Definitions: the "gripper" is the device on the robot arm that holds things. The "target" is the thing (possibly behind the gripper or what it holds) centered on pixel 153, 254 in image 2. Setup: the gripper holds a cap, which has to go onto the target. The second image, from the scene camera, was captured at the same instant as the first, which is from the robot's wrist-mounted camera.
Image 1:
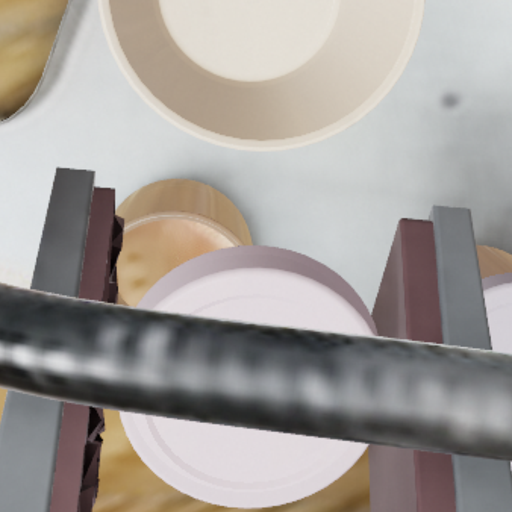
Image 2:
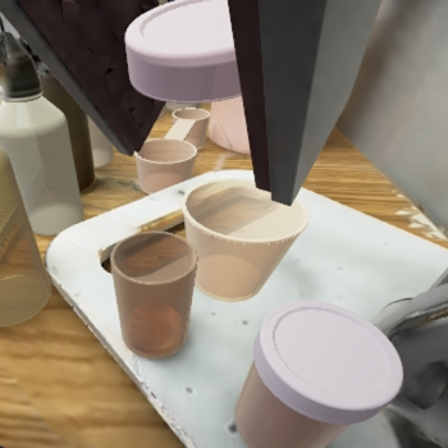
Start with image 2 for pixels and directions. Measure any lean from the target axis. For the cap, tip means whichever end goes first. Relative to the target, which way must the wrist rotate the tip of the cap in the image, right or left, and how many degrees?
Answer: Left, 6 degrees
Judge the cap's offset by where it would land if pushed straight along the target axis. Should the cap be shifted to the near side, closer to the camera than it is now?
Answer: No
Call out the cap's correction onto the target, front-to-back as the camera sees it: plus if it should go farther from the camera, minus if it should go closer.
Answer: +0.9 mm
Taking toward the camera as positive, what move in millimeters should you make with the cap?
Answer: -0.9 mm
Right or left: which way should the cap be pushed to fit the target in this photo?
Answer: It should be pushed to the left.
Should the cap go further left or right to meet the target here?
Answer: left
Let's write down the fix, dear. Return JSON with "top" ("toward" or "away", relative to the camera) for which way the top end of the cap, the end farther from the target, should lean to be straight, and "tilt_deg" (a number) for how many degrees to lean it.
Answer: {"top": "away", "tilt_deg": 10}
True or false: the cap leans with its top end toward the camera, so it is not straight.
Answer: True
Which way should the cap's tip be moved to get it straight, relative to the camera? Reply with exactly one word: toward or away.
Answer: toward
